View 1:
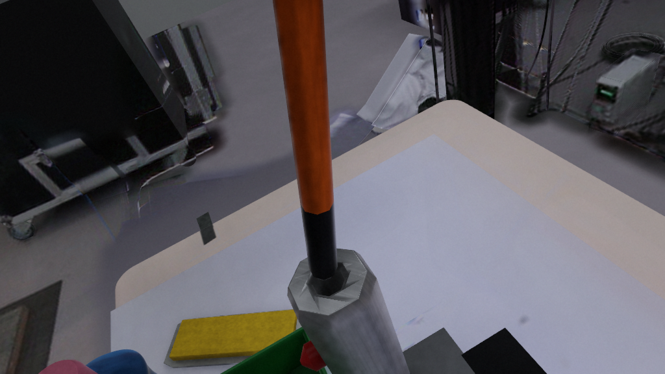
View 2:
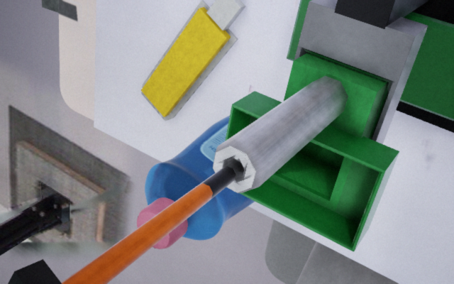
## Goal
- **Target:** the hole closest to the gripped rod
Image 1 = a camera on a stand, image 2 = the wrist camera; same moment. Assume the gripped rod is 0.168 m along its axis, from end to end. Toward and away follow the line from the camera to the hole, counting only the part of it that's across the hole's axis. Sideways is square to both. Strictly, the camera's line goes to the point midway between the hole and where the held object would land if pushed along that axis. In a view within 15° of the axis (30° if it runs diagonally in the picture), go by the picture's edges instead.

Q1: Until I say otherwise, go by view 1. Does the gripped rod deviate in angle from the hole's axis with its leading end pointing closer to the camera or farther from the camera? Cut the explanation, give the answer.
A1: farther
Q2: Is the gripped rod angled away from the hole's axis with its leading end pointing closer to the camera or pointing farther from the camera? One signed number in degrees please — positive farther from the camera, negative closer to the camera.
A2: +6
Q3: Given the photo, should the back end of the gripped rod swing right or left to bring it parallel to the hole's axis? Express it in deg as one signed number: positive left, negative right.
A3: +12
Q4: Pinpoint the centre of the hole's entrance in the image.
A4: x=327, y=278
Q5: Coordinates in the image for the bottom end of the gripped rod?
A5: x=323, y=273
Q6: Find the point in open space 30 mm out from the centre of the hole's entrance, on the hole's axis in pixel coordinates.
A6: x=290, y=202
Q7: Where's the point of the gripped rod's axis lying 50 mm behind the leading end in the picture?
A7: x=309, y=118
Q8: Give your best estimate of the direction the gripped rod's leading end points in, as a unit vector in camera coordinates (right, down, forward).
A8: [0.04, 0.72, 0.69]
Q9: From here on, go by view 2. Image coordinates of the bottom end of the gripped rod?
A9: x=230, y=172
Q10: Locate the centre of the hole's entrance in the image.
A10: x=233, y=169
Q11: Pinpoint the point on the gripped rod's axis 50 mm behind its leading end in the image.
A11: x=177, y=212
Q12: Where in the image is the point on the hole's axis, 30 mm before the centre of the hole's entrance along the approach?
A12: x=194, y=200
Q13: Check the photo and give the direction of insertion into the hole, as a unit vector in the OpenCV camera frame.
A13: [0.53, -0.36, 0.77]
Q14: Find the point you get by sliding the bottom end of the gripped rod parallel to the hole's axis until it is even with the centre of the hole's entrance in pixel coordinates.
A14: x=233, y=170
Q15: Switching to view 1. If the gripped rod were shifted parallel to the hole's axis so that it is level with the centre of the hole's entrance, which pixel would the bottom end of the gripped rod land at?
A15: x=326, y=278
